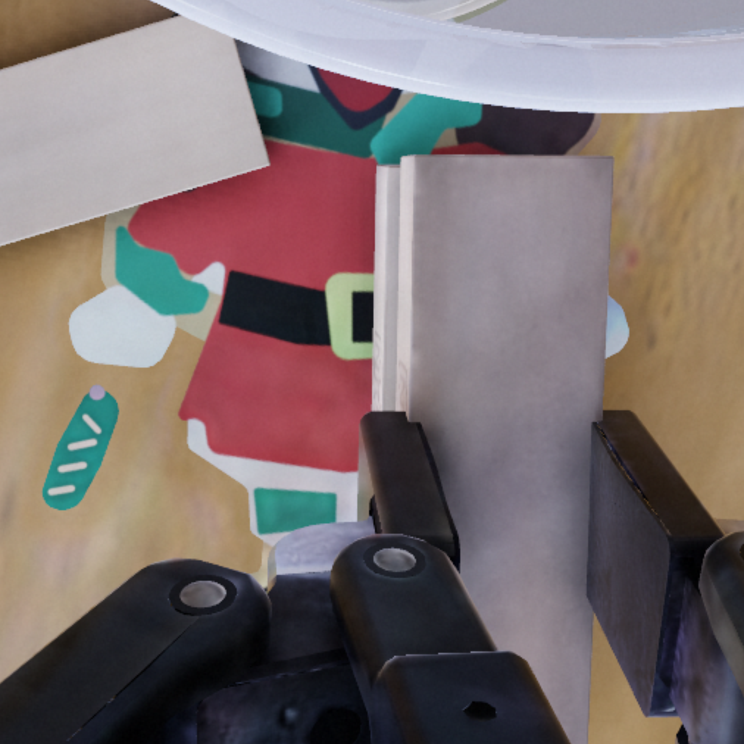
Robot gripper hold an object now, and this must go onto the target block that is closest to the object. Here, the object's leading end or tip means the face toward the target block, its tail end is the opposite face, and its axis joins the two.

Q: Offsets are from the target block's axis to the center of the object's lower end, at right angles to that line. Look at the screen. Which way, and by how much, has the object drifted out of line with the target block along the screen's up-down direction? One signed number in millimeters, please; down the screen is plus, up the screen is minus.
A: -1.4 mm
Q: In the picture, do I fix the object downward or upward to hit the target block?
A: Fix it downward in the picture.
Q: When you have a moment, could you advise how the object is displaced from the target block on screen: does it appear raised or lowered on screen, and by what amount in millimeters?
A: Raised, 1.4 mm
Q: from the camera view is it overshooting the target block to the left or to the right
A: to the left
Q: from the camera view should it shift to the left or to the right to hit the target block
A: to the right
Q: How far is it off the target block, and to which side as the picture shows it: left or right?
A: 0.9 mm to the left
